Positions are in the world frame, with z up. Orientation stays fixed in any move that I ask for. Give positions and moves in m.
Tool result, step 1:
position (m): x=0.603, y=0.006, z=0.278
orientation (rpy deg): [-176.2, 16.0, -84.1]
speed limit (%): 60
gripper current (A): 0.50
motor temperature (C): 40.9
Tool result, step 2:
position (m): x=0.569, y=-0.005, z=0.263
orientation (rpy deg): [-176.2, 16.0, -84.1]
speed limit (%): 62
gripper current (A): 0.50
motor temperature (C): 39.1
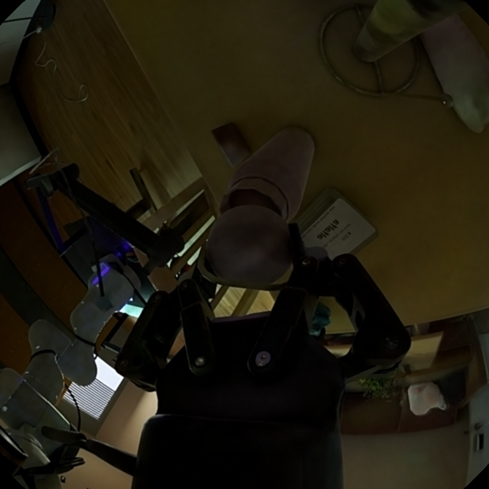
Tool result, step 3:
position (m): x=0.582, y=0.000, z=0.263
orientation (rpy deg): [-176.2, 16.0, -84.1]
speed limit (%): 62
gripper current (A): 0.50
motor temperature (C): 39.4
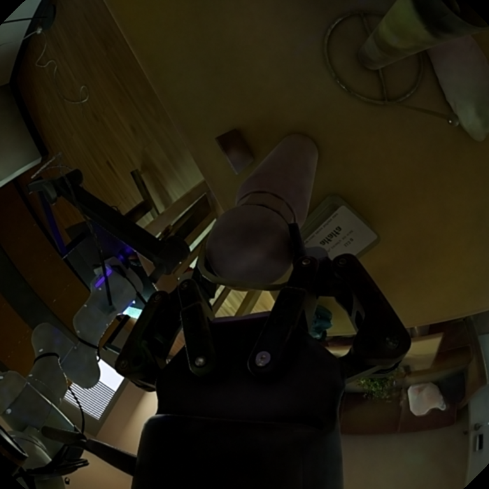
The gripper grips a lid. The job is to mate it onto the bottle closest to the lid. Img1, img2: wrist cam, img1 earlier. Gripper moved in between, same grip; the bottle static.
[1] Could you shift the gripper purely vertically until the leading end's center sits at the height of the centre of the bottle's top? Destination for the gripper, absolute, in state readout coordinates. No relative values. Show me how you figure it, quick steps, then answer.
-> Now at x=0.582, y=0.000, z=0.263
Move by x=0.000, y=0.000, z=-0.020
x: 0.582 + 0.000 = 0.582
y: 0.000 + 0.000 = 0.000
z: 0.263 - 0.020 = 0.243
Answer: x=0.582, y=0.000, z=0.243

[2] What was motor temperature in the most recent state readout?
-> 39.4 C

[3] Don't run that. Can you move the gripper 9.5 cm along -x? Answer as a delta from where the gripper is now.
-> x=-0.095, y=0.000, z=0.000
